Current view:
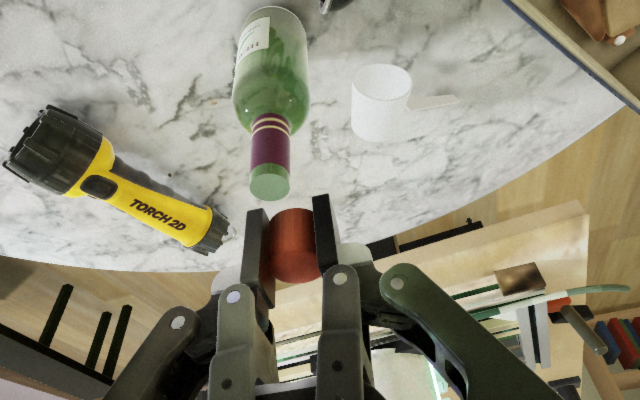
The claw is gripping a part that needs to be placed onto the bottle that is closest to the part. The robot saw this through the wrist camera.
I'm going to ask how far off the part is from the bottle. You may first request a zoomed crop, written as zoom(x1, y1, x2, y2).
zoom(170, 120, 380, 330)
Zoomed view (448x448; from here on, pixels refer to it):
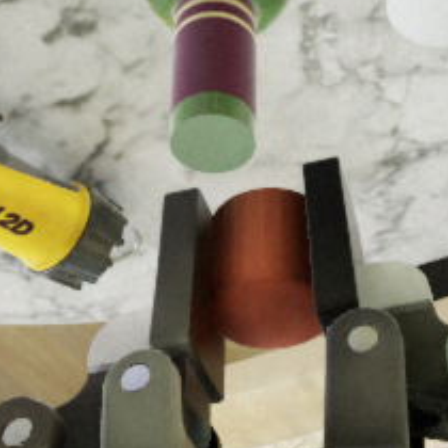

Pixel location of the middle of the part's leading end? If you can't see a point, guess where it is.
[269, 227]

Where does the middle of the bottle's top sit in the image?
[212, 145]

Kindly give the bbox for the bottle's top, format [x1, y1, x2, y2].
[169, 114, 255, 173]

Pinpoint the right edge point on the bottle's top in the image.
[256, 145]

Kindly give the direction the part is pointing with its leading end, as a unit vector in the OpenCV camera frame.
[-0.07, -0.70, 0.71]

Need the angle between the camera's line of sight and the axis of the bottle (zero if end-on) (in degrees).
46

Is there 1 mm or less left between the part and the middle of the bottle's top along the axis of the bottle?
no

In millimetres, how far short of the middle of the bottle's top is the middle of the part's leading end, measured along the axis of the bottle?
34 mm

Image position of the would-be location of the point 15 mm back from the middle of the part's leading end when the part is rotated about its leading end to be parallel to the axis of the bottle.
[271, 289]

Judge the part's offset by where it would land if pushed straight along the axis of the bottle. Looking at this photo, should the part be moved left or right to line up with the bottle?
It should be moved left.

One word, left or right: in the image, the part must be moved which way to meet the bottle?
left

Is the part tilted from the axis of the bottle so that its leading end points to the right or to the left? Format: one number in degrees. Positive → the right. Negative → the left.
0

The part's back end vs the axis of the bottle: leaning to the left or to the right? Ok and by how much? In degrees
0°

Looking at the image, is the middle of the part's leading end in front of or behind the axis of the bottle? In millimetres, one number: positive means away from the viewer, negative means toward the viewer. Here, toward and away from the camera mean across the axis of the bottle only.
-12

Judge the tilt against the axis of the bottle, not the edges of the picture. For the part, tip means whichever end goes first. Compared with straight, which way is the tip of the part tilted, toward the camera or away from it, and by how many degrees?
Away from the camera, 3°

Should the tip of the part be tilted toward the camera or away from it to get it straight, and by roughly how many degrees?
Toward the camera, 3°
